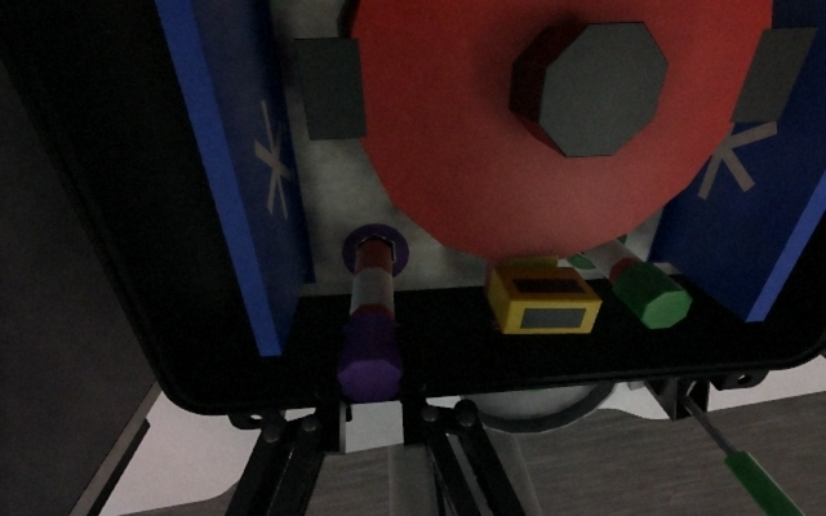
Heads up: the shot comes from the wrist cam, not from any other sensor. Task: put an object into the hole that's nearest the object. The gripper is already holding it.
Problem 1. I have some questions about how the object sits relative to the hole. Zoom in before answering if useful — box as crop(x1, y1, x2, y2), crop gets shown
crop(300, 190, 440, 330)
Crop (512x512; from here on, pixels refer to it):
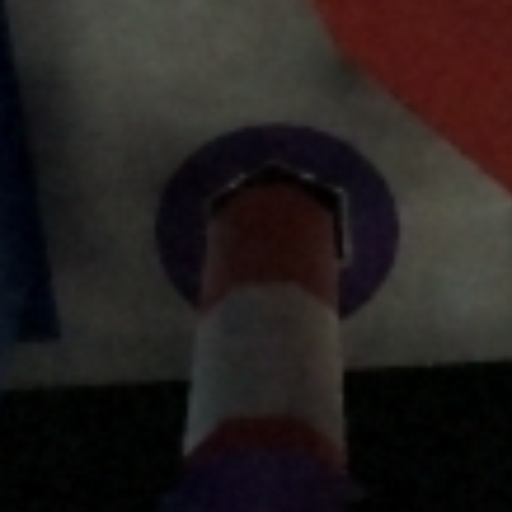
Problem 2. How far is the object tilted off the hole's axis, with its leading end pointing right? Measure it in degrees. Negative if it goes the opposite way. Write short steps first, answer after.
Leading end at x=274, y=207
50 mm back along its center line: x=267, y=442
If it were straight, that would be at x=272, y=440
The difference has a component of 4.7 px left
At about 9.96 px/mm, that's 4.7 / 9.96 = 0.5 mm
Its back end leans asin(0.5 / 50) = 1° that way, so its leading end points right
Answer: 1
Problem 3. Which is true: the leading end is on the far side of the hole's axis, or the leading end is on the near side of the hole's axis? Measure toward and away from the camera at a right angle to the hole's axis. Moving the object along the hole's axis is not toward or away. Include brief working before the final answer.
Leading end at x=274, y=207, hole at x=277, y=234
Gap along the axis ≈ 2.9 mm
Pushed straight in, it lands at x=274, y=197
Its miss has a component of 37.6 px to the near side
Scale that way ≈ 6.53 px/mm
Offset = 37.6 / 6.53 = 5.8 mm
Answer: near side
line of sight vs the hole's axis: 29°
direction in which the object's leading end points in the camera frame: [-0.07, -0.50, 0.86]
